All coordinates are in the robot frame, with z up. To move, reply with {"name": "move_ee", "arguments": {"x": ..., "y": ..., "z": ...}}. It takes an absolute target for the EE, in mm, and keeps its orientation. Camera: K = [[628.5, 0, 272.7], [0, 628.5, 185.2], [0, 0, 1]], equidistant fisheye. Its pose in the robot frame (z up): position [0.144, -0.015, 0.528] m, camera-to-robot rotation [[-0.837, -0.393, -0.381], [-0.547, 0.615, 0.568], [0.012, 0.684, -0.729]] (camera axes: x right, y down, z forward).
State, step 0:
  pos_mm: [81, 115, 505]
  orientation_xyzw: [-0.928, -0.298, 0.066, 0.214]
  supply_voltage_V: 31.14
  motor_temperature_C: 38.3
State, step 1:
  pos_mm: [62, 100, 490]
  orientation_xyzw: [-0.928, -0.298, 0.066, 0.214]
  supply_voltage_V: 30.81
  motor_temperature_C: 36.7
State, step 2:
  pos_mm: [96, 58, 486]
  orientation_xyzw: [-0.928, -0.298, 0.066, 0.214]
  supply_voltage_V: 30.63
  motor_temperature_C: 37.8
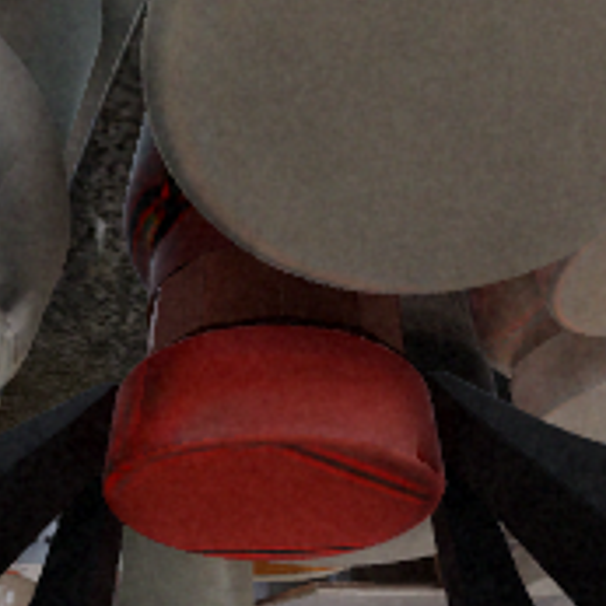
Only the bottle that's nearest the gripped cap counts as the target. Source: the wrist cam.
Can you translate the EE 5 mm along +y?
{"name": "move_ee", "arguments": {"x": 96, "y": 63, "z": 486}}
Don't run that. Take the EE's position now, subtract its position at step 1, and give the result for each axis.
[34, -42, -4]
